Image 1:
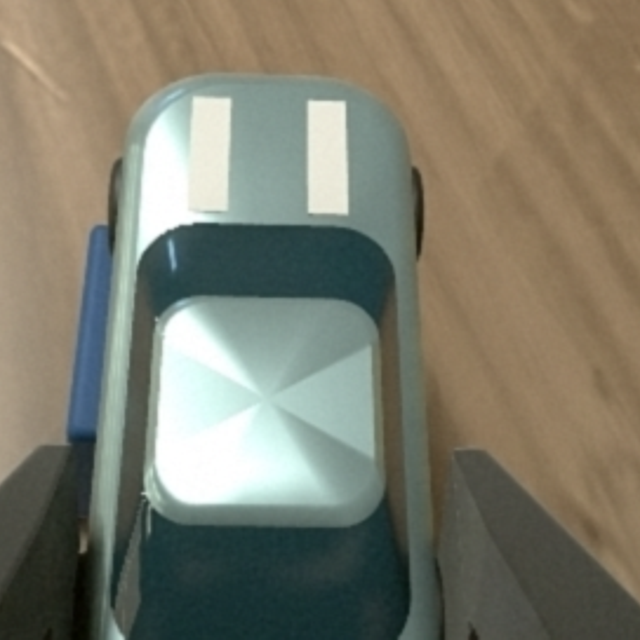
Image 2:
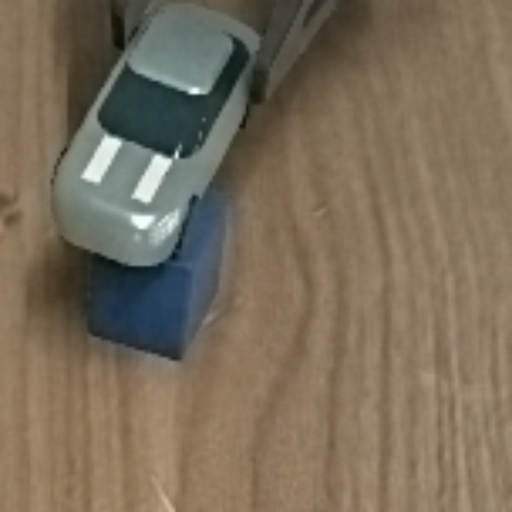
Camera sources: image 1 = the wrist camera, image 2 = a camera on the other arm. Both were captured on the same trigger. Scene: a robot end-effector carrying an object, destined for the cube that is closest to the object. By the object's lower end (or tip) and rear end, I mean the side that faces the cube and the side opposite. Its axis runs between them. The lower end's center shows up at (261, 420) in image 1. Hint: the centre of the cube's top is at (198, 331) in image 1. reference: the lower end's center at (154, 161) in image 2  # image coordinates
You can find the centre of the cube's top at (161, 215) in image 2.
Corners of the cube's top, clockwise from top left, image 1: (87, 218), (317, 236), (318, 454), (62, 439)
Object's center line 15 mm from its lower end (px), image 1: (265, 354)
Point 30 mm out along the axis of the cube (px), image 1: (229, 180)
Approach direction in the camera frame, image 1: [-0.16, 0.57, 0.81]
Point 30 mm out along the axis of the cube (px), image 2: (173, 76)
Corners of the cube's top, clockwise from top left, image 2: (130, 164), (233, 192), (193, 268), (89, 238)
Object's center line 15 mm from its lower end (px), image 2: (165, 95)
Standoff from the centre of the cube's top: 3.5 mm
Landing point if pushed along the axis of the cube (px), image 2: (152, 176)
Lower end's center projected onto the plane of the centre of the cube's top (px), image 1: (256, 433)
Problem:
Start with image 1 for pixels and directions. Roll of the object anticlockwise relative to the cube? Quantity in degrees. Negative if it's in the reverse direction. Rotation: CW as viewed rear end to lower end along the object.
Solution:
0.2
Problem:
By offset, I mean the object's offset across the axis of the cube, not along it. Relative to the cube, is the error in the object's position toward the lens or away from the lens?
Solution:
Toward the lens
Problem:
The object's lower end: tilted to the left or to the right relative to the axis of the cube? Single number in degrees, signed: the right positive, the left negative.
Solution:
5.8
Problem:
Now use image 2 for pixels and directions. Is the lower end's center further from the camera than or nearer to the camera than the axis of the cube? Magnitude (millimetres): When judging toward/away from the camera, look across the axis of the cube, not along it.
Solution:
12.6 mm further
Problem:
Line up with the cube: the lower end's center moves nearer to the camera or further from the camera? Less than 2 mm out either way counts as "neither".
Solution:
Nearer
